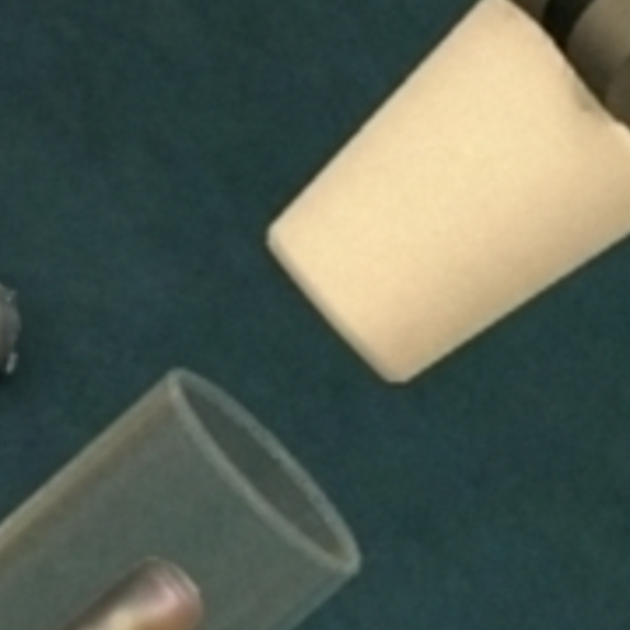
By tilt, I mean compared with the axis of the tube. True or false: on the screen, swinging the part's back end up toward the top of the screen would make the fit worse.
False
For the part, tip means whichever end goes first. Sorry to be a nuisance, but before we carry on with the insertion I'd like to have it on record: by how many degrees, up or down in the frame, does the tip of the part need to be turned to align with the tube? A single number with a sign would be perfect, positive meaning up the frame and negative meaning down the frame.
-2°
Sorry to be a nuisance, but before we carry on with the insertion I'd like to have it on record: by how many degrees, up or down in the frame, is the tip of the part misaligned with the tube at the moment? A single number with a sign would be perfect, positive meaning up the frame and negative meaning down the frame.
+2°
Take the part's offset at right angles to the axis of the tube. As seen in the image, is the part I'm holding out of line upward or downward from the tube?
upward
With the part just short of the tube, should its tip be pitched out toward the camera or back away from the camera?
Back away from the camera
